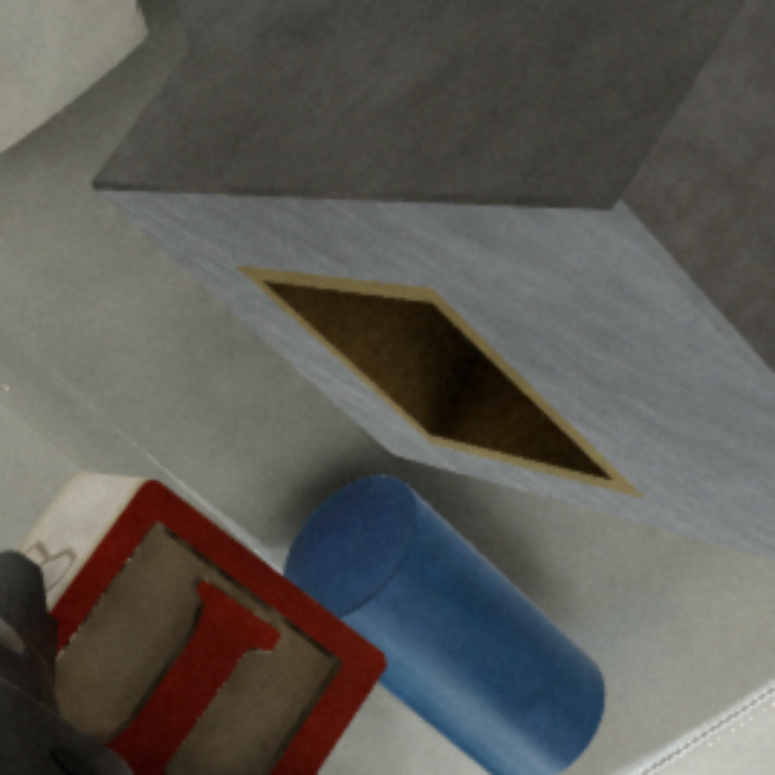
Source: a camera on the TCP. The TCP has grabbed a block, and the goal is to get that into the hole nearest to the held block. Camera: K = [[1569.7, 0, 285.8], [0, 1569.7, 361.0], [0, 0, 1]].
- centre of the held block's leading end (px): (224, 556)
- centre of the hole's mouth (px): (431, 377)
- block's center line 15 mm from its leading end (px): (136, 681)
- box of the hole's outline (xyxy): [261, 280, 614, 480]
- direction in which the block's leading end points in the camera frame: [0.56, -0.79, 0.24]
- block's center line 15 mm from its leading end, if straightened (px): (139, 683)
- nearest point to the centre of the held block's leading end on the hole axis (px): (283, 605)
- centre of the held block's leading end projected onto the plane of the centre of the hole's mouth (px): (381, 320)
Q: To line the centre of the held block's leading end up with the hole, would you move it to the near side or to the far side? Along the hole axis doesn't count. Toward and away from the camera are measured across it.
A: far side
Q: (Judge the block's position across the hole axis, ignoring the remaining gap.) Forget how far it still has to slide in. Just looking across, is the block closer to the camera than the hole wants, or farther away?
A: closer
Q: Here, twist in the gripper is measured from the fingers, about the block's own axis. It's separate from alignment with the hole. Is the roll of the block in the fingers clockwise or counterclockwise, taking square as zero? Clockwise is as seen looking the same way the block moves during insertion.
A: clockwise
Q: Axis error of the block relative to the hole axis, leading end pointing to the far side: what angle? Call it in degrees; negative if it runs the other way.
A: 0.6
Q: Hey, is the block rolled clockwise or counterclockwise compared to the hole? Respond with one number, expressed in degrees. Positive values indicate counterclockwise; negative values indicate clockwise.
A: 14.7
